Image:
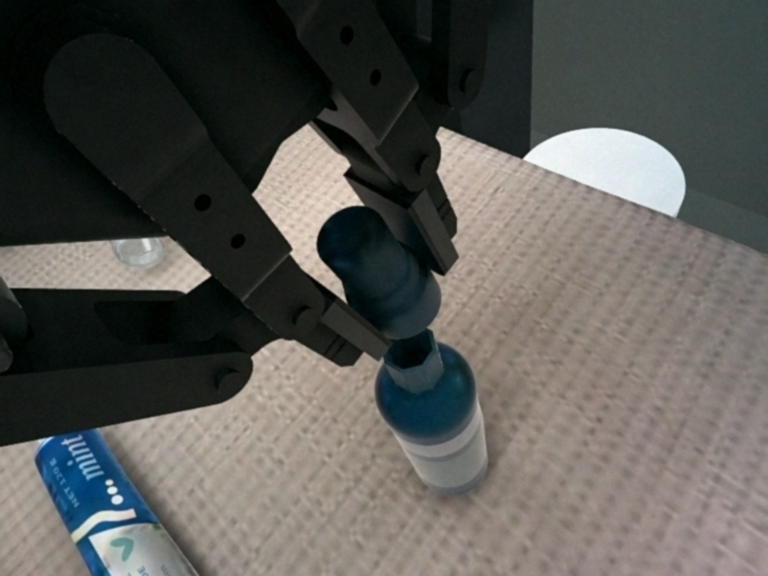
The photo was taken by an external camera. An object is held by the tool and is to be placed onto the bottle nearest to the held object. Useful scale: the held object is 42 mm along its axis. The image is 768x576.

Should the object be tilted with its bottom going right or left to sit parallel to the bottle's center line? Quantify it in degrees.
11° left

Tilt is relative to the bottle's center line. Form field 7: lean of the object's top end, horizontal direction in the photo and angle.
Left, 11°

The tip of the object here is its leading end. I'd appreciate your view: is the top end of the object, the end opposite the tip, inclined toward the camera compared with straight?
Yes

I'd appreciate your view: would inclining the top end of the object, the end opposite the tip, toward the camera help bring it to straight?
No

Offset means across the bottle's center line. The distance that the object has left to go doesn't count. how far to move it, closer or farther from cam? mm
closer, 5.1 mm

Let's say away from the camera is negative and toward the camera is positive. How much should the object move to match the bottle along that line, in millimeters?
+5.1 mm

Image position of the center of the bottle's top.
(408, 346)

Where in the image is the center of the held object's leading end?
(402, 303)

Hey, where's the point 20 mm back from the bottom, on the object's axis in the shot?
(378, 275)

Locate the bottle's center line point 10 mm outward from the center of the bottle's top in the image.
(403, 332)

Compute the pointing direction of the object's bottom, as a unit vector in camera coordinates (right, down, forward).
[0.36, 0.39, 0.84]

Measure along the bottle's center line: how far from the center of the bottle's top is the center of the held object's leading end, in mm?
17.7 mm

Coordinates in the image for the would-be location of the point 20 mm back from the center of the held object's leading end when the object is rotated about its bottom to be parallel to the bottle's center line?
(389, 264)

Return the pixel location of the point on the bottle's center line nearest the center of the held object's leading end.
(398, 319)

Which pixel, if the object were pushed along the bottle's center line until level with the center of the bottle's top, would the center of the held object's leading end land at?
(412, 330)
